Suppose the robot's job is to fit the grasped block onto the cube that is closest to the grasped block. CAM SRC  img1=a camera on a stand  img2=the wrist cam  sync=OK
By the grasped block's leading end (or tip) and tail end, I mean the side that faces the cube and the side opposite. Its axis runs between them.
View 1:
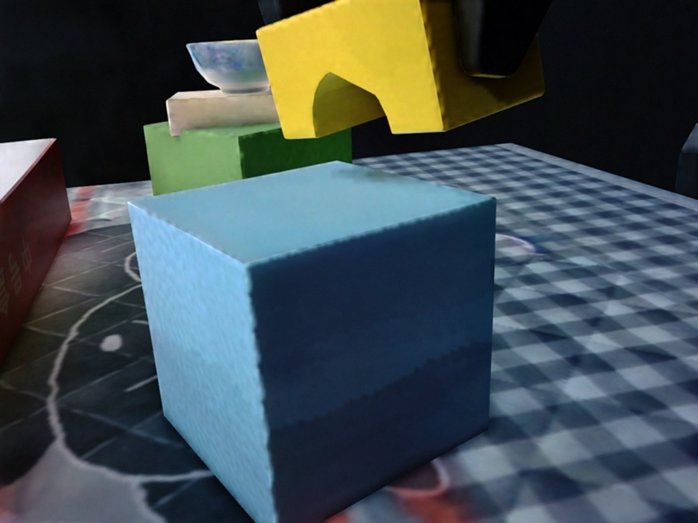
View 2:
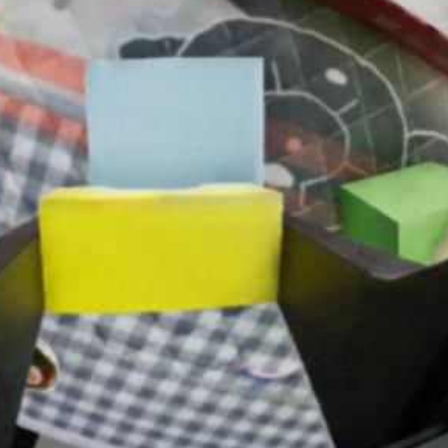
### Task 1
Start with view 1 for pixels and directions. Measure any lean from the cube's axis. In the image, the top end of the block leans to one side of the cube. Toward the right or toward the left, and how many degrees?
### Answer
Toward the left, 11°
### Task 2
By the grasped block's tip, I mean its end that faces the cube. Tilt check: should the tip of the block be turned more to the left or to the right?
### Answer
left
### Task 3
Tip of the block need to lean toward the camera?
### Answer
No
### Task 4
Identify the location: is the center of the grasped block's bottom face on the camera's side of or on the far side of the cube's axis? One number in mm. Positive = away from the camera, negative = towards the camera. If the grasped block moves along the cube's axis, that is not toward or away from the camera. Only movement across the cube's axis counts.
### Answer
8.0
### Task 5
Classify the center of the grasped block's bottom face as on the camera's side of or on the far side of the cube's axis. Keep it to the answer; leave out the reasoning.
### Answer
far side
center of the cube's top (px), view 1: [303, 198]
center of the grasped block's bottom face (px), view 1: [400, 120]
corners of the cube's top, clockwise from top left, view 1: [124, 199], [337, 159], [498, 196], [244, 266]
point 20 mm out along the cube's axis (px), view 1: [297, 106]
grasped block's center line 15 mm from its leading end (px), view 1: [386, 52]
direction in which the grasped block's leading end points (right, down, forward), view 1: [0.23, 0.92, 0.31]
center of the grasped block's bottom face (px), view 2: [155, 232]
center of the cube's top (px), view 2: [176, 150]
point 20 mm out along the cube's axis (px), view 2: [177, 160]
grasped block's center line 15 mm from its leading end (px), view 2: [160, 244]
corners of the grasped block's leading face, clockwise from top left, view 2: [56, 187], [249, 182], [246, 272], [61, 279]
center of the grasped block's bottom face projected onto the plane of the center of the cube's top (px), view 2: [157, 217]
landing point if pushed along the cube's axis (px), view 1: [401, 184]
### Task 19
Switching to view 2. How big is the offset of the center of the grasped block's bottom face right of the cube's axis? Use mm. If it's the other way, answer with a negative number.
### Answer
-5.9
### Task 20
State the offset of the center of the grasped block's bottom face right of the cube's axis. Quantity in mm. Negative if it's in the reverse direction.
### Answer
-5.9
